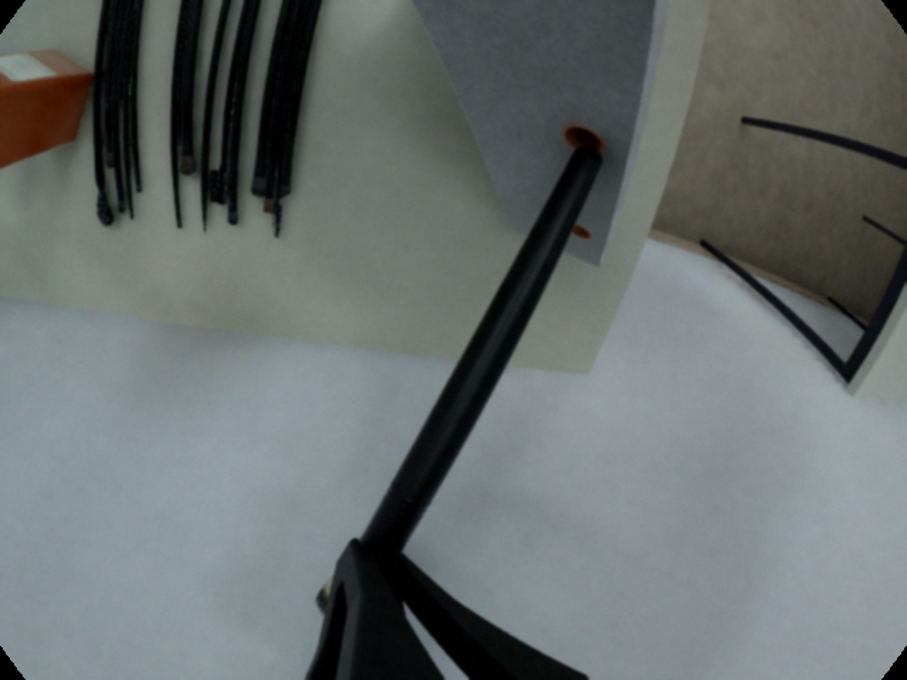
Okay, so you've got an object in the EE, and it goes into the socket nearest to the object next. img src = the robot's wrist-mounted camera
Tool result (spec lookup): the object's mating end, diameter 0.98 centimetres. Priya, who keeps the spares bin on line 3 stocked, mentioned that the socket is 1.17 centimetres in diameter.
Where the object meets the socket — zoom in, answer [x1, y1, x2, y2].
[520, 110, 680, 270]
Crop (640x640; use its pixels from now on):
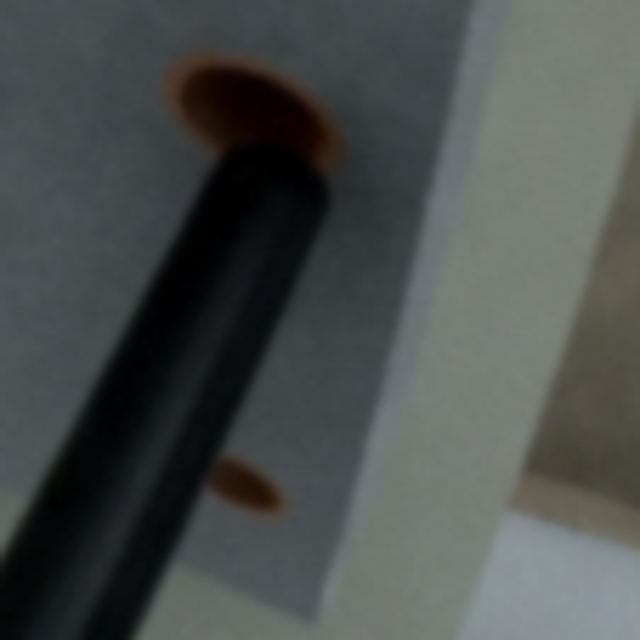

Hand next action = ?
Shift the object 3.4 mm left and 3.4 mm closer to the camera. Then guide it straight in.

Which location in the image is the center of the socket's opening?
(252, 119)

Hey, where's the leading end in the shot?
(279, 171)

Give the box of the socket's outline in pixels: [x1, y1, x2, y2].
[178, 65, 327, 170]

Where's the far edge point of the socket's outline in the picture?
(236, 156)

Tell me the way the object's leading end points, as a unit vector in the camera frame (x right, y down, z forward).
[0.47, -0.88, -0.05]

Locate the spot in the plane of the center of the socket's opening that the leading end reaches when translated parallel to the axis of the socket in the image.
(283, 161)

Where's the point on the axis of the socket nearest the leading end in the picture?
(248, 129)
